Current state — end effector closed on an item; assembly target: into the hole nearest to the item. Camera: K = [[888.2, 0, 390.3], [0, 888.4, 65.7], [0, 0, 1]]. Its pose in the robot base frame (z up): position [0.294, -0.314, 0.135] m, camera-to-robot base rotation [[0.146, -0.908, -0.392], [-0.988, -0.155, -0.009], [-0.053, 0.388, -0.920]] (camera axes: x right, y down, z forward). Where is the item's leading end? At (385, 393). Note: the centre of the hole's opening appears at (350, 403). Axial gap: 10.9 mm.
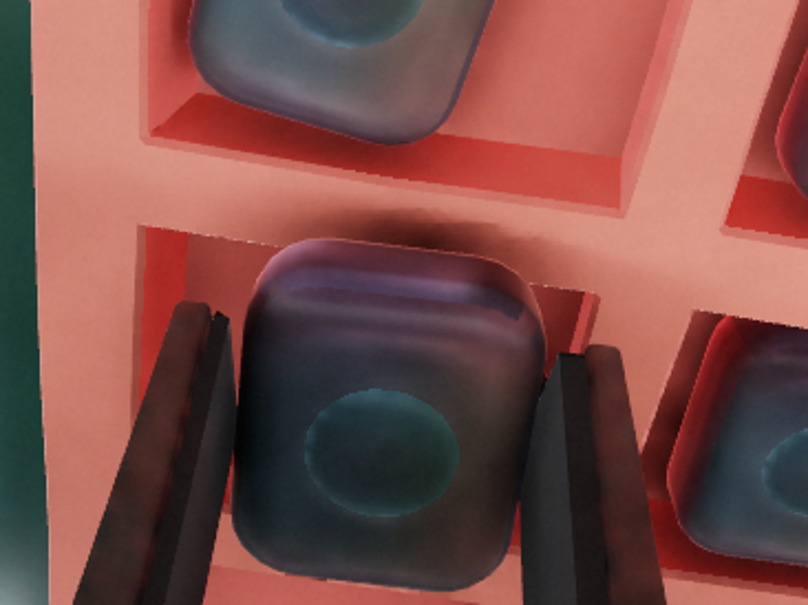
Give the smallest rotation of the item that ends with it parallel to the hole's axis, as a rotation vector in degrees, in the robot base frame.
[0, -6, 0]

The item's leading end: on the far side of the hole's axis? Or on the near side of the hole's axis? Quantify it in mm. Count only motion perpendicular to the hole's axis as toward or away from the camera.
Near side, 13.0 mm

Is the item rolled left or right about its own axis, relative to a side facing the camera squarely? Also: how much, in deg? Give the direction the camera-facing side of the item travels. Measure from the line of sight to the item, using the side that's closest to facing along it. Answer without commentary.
Right, 3°

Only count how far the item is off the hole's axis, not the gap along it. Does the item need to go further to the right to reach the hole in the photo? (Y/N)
N

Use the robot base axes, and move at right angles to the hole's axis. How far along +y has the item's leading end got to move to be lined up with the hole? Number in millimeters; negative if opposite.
4.4

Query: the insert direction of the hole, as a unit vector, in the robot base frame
[0.00, 0.00, -1.00]

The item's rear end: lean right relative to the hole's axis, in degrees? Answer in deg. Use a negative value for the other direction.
0

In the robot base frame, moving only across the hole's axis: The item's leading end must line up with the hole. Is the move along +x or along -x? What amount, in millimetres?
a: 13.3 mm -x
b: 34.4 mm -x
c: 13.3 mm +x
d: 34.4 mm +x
a

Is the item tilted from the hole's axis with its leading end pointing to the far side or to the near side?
Far side

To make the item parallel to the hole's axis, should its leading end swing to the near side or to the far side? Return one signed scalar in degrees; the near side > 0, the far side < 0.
6
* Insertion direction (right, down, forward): [0.05, -0.39, 0.92]
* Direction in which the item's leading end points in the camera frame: [0.04, -0.29, 0.95]
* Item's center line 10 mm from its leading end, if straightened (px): (380, 448)
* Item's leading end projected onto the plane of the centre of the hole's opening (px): (389, 341)
